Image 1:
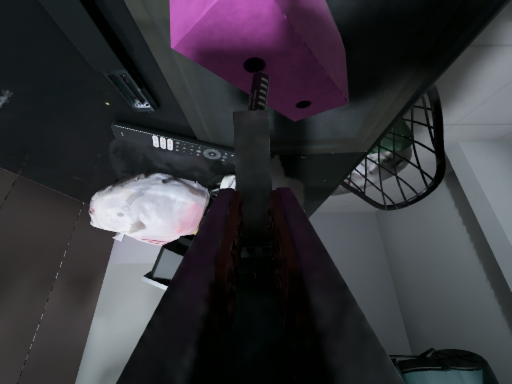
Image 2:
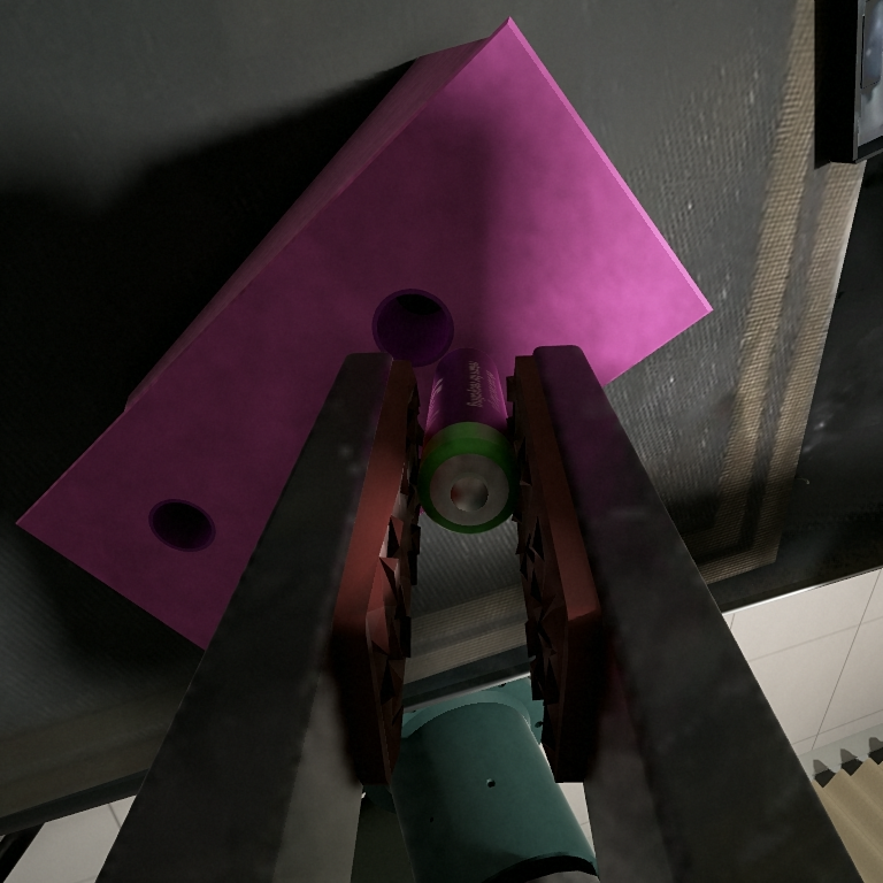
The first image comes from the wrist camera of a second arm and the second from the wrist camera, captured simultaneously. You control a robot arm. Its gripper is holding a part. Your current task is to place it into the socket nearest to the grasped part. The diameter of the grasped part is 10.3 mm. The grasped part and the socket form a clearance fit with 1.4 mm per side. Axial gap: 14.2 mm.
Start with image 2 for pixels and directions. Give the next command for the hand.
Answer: Tilt the part's back end 10° farther from the camera, pivoting on its leading end. Move the part 10 mm left and 2 mm closer to the camera. Then guide it straight in.
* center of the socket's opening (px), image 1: (254, 65)
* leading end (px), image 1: (261, 77)
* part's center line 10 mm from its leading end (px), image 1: (258, 93)
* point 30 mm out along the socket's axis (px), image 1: (256, 111)
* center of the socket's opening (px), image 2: (412, 329)
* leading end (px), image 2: (466, 377)
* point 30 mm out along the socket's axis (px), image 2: (395, 406)
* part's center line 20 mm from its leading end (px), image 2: (467, 416)
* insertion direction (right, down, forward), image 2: [0.04, -0.51, 0.86]
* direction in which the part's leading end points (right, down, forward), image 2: [0.03, -0.35, 0.94]
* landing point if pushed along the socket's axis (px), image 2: (466, 345)
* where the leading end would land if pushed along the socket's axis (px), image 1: (259, 53)
